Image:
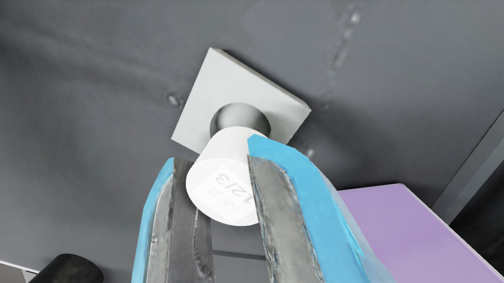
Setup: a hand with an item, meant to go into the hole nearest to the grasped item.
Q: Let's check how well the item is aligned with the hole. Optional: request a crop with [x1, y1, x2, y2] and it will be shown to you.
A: [150, 60, 330, 240]
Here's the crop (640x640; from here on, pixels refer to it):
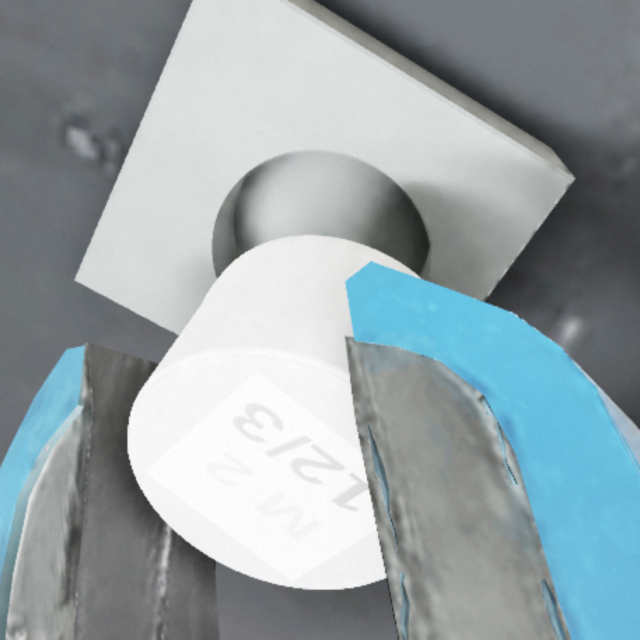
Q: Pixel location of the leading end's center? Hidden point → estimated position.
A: [330, 355]
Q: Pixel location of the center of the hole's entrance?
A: [319, 260]
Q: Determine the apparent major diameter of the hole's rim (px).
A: 221
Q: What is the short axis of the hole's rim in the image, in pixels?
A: 203
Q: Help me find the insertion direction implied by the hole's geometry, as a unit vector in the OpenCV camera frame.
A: [0.09, -0.40, 0.91]
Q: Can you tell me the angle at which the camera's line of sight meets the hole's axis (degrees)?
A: 23
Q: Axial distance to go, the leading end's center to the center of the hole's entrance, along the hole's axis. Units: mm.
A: 32.4 mm
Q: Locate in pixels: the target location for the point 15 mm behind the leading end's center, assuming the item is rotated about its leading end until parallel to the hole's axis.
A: [315, 409]
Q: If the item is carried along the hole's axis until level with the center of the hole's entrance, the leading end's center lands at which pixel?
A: [352, 275]
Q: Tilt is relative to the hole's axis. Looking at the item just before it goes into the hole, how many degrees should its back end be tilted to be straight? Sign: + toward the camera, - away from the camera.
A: +8°
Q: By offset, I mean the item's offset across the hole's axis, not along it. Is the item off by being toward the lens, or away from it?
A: Away from the lens, 0.9 mm.
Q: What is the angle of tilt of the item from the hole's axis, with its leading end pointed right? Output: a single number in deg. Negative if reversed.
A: 4
